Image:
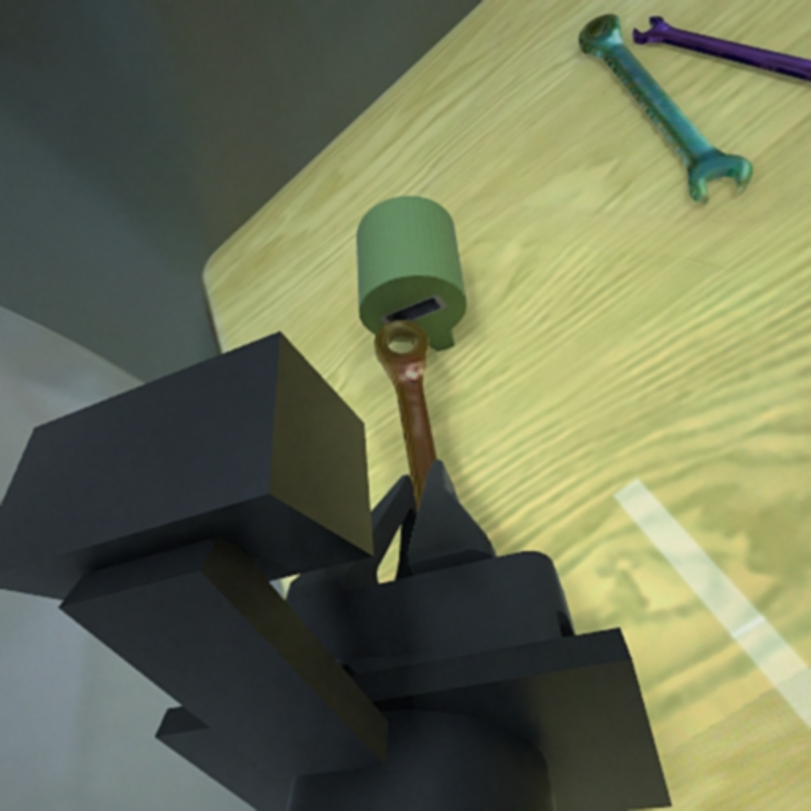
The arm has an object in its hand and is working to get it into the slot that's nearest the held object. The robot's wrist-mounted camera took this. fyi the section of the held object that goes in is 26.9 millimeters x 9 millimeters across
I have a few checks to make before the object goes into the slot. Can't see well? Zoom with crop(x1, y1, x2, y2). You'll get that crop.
crop(220, 260, 480, 520)
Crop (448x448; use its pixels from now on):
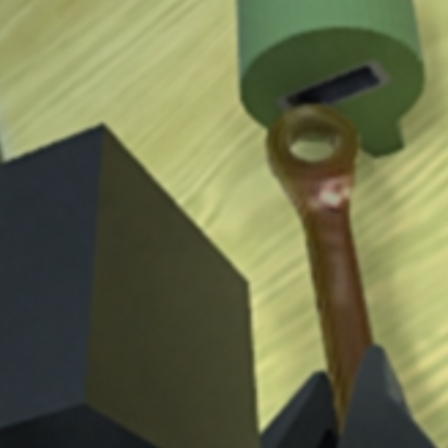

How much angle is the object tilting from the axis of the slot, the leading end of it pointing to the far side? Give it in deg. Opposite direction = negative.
+3

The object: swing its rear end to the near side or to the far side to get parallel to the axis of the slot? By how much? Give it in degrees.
Far side, 3 degrees

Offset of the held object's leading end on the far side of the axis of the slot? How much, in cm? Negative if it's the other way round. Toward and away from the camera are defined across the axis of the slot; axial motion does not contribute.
+0.05

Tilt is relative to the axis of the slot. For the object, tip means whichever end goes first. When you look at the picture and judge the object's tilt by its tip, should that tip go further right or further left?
The tip should go further right.

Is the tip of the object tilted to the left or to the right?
The tip is tilted to the left.

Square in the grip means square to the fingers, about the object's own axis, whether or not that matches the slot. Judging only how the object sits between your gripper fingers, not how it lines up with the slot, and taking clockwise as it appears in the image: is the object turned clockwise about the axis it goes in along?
Yes

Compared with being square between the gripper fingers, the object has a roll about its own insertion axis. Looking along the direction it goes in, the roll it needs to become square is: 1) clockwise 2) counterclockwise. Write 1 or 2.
2

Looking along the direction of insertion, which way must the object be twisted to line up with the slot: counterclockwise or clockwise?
counterclockwise

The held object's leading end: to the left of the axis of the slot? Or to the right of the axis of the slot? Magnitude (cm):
Left, 0.85 cm
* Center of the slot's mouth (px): (332,90)
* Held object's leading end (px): (306,112)
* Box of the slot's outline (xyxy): [284, 64, 382, 114]
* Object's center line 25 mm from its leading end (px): (318,181)
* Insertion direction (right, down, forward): [-0.07, -0.90, 0.44]
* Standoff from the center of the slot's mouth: 0.68 cm
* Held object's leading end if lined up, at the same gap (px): (334,109)
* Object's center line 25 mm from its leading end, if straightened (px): (311,185)
